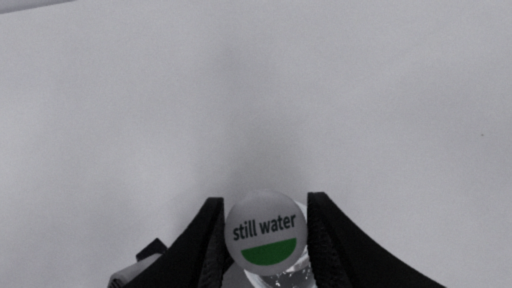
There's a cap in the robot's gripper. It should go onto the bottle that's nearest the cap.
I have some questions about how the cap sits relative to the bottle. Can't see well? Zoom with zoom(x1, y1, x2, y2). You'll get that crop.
zoom(170, 128, 330, 288)
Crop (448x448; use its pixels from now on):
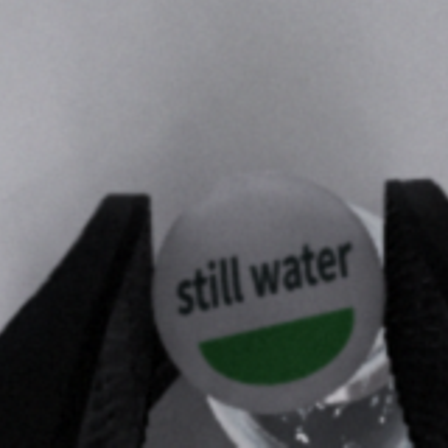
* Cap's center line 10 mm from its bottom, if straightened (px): (260, 268)
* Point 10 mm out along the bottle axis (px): (320, 267)
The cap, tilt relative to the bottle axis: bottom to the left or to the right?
Left
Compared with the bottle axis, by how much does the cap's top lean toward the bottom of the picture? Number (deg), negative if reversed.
16
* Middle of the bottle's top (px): (321, 280)
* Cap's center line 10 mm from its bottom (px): (268, 289)
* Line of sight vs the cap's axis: 6°
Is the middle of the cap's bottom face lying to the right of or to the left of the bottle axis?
Left
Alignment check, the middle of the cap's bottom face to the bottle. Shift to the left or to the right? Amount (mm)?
Right, 7.9 mm
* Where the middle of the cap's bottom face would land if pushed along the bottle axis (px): (268, 288)
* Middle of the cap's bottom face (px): (266, 281)
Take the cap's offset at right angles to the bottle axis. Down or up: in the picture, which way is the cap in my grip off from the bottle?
down
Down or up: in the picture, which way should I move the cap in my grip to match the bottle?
up
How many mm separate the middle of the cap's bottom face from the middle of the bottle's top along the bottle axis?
Unclear when looking along the axis: about 0 to 14 mm. A look from the side would help.
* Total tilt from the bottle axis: 17°
